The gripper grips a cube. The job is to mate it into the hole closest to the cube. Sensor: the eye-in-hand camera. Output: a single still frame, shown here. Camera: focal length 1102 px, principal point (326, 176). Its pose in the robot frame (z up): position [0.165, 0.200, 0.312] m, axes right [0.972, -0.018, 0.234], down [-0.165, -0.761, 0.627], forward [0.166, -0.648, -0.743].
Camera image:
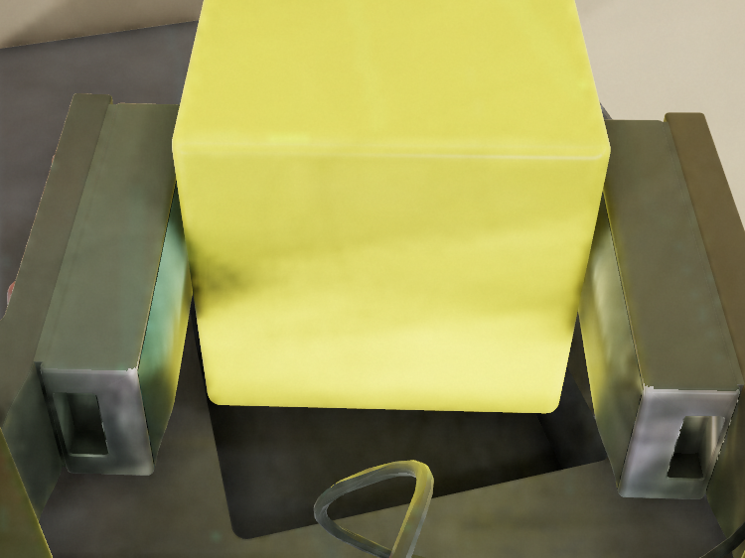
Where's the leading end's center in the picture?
(382, 287)

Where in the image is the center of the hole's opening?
(377, 352)

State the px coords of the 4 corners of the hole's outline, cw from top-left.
(180, 264), (484, 209), (615, 457), (234, 542)

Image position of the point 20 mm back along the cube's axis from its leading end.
(384, 193)

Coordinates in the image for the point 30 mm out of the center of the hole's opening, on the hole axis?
(380, 205)

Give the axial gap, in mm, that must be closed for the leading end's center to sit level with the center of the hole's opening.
3.7 mm

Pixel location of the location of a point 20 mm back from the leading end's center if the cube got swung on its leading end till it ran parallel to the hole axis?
(383, 191)

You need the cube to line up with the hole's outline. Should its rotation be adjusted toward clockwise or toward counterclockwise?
It should be adjusted toward counterclockwise.

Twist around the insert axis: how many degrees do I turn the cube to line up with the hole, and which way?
16°, counterclockwise

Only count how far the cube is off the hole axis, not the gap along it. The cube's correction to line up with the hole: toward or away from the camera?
Toward

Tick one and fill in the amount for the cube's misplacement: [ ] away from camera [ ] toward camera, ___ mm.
Away from camera, 10.1 mm

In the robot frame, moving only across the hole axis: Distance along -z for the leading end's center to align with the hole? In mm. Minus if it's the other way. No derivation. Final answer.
-9.6

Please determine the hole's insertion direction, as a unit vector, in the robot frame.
[0.00, -1.00, 0.00]

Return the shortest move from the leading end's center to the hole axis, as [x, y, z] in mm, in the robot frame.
[-3.3, 0.0, 9.6]

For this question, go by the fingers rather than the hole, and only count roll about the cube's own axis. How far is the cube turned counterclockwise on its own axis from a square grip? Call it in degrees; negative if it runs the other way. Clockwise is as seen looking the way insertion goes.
0

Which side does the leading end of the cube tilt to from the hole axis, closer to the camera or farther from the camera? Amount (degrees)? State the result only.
1° farther

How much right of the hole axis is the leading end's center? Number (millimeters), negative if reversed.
+0.4

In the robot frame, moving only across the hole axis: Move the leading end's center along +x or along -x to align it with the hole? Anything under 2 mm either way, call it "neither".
-x
